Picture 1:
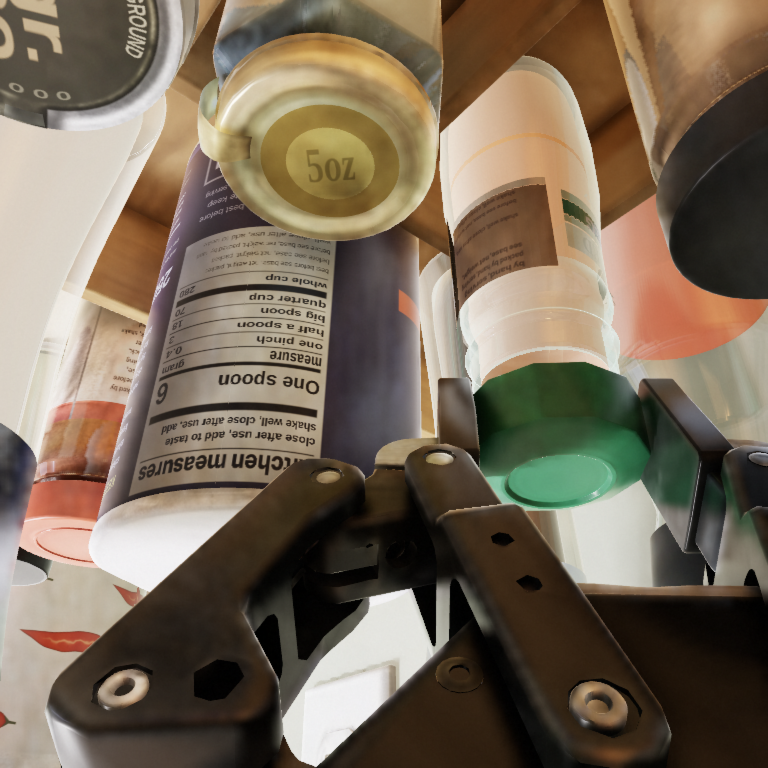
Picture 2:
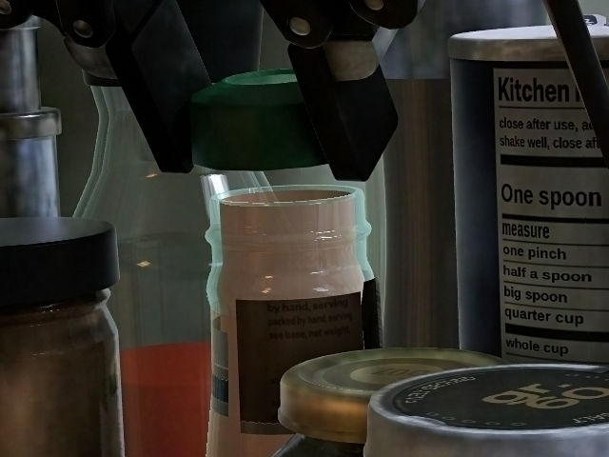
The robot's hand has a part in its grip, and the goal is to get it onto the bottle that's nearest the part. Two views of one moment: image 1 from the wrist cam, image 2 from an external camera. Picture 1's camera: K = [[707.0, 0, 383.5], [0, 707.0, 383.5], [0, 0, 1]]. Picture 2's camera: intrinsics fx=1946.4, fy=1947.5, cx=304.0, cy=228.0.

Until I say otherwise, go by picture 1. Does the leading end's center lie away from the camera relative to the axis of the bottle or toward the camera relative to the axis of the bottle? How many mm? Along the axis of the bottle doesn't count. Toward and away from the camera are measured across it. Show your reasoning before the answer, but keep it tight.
Picture 1: leading end at (548, 416), bottle at (545, 387)
Picture 2: leading end at (282, 153), bottle at (286, 193)
Let g be the gap along the axis, d the offset away from picture 1's camera, and s the offset to the right in picture 1
s ≈ -0.1 mm
In picture 1 it looks 6.7 mm out along the axis: 0.85 g + 0.53 d = 6.7
In picture 2 it looks 8.8 mm out along the axis: 0.99 g + 0.11 d + 0.04 s = 8.8
Solving: g = 9.1 mm, d = -2.0 mm
Answer: toward, 2.0 mm
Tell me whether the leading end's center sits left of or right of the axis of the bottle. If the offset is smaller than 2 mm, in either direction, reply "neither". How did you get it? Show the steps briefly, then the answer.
Leading end at (548, 416), bottle at (545, 387)
Gap along the axis ≈ 9.1 mm
Pushed straight on, it lands at (544, 383)
Its miss has a component of 0.5 px left
Scale that way ≈ 4.27 px/mm
Offset = 0.5 / 4.27 = 0.1 mm
Answer: neither
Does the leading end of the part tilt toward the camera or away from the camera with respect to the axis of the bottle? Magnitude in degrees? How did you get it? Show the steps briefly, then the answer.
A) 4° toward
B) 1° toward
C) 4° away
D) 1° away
If it were straight, the part would be seen about 60° from end-on
It's seen about 56° from end-on
Its back end leans 60 - 56 = 4° toward the camera, so its leading end points away from the camera
Answer: C
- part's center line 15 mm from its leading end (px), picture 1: (556, 472)
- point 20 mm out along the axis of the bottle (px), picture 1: (554, 462)
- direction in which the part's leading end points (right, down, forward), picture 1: [0.02, -0.79, 0.61]
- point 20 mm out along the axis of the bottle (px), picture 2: (282, 104)
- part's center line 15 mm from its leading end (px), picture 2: (277, 87)
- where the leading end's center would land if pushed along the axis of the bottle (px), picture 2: (284, 194)
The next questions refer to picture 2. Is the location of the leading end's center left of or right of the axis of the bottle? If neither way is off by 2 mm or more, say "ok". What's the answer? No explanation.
ok
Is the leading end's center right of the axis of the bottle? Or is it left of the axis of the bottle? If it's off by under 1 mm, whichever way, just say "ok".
ok
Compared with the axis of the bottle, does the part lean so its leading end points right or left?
right
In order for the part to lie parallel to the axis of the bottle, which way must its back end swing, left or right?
right
